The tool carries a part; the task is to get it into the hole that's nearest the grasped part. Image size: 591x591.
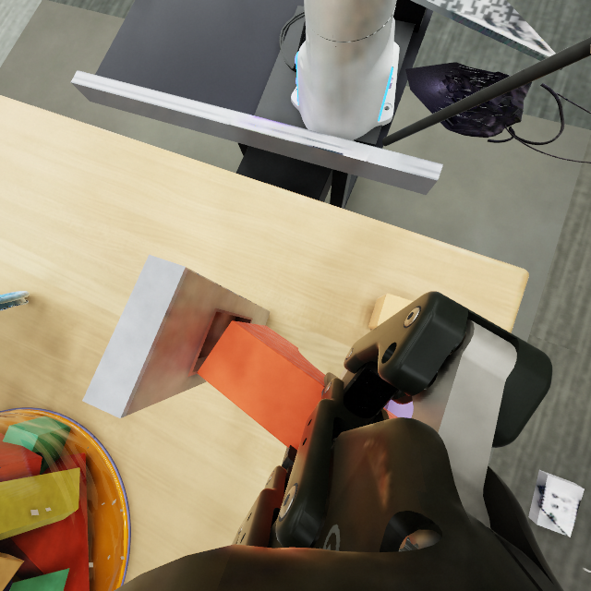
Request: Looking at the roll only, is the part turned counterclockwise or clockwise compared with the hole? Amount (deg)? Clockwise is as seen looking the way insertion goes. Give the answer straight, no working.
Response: counterclockwise, 2 degrees
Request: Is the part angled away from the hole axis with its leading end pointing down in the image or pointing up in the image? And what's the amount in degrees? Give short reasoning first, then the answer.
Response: Leading end at x=238, y=344
50 mm back along its center line: x=294, y=385
If it were straight, that would be at x=302, y=368
The difference has a component of 18.9 px down in the image
At about 1.5 px/mm, that's 18.9 / 1.5 = 12.6 mm
Its rear end leans asin(12.6 / 50) = 15° that way, so its leading end points up in the image
=> up, 15 degrees
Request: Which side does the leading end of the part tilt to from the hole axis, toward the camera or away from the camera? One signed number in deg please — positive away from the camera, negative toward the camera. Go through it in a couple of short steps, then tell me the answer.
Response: If it were straight, the part would be seen about 73° from end-on
It's seen about 73° from end-on
Its rear end leans 73 - 73 = 0°
=> 0
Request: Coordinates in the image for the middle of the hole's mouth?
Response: x=228, y=340
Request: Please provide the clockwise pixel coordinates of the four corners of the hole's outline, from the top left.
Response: x=216, y=311, x=251, y=319, x=236, y=359, x=191, y=372
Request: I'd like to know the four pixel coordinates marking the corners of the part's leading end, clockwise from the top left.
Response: x=232, y=320, x=266, y=325, x=243, y=359, x=196, y=373
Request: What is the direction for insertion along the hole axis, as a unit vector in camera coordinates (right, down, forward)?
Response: [-0.94, -0.31, 0.14]
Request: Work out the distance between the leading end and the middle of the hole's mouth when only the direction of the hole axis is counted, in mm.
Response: 8.8 mm
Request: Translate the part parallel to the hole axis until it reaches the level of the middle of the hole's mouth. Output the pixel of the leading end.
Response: x=228, y=340
